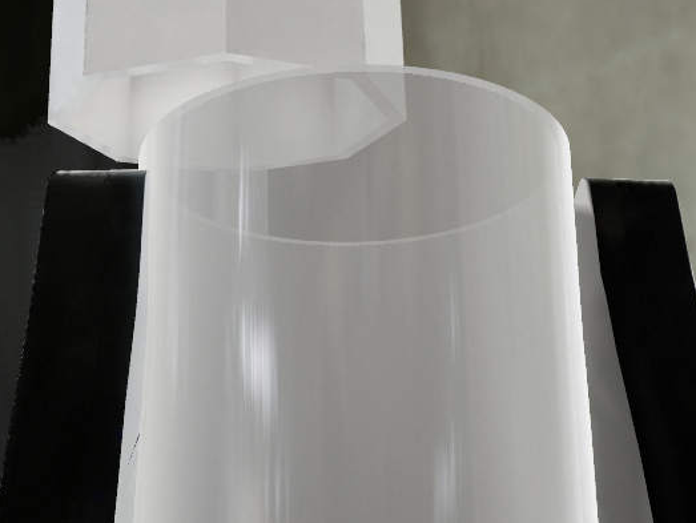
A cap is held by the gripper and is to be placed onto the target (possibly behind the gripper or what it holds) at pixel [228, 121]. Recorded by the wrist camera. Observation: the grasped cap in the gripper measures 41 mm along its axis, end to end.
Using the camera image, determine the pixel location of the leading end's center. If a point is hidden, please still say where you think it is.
(355, 169)
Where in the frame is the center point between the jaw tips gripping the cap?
(357, 237)
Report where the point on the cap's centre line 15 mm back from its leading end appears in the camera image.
(359, 343)
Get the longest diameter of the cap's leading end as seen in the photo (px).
430
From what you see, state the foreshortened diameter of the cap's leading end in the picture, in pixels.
180
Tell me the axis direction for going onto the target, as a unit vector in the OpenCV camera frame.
[-0.04, -0.95, 0.31]
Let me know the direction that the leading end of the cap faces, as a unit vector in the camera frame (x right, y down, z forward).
[-0.03, -0.90, 0.43]
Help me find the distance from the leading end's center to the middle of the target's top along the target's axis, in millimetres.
4.7
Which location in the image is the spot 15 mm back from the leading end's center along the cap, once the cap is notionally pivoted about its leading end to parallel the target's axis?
(362, 348)
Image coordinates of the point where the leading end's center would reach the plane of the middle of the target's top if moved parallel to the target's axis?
(353, 117)
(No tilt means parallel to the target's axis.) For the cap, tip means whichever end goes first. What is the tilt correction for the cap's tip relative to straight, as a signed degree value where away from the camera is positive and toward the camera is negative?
-7°
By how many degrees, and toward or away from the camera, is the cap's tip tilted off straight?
7 degrees, away from the camera.
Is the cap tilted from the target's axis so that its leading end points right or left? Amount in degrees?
1 degree right
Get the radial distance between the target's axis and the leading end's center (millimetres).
10.6
